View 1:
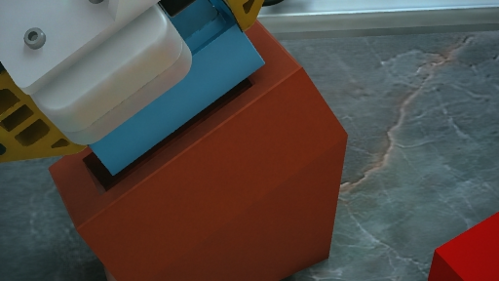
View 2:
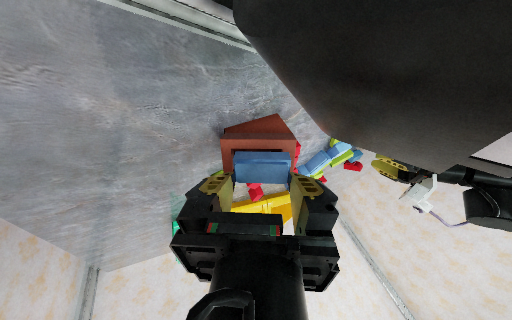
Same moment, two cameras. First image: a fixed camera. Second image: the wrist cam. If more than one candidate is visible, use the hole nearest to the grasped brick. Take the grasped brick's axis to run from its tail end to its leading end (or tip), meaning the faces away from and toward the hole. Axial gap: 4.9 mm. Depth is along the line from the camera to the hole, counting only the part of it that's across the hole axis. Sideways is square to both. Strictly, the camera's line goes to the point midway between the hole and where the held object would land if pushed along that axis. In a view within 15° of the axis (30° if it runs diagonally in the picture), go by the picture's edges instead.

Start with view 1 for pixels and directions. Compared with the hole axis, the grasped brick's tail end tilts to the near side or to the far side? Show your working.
Leading end at (175, 100)
10 mm back along its center line: (160, 80)
If it were straight, that would be at (160, 79)
The difference has a component of 1.1 px to the near side
At about 1.2 px/mm, that's 1.1 / 1.2 = 0.9 mm
Its tail end leans asin(0.9 / 10) = 5° that way, so its leading end points to the far side
=> near side
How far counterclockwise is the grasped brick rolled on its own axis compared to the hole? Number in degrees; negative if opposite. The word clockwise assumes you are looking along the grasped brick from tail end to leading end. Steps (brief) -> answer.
Across its leading end, its midline runs from (101, 156) to (250, 45)
Matched to the hole, that would run from (101, 155) to (250, 46)
So it's rolled about 0°
=> 0
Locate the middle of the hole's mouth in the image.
(166, 122)
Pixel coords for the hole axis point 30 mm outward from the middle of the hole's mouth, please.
(119, 57)
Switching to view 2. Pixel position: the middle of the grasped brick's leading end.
(262, 163)
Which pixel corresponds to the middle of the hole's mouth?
(256, 160)
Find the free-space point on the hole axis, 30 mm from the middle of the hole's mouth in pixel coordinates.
(255, 172)
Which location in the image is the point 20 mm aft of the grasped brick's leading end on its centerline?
(261, 172)
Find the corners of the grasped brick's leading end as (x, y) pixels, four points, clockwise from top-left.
(235, 151), (289, 152), (286, 173), (237, 172)
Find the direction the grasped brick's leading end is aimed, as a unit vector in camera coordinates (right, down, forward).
[0.06, -0.50, 0.87]
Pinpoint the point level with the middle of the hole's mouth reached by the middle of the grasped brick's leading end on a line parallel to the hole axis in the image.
(262, 161)
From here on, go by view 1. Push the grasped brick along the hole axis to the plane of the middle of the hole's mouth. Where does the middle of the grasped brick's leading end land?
(183, 111)
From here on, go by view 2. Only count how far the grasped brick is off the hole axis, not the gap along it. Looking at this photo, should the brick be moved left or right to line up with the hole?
It should be moved left.
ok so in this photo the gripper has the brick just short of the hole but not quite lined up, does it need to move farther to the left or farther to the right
farther to the left
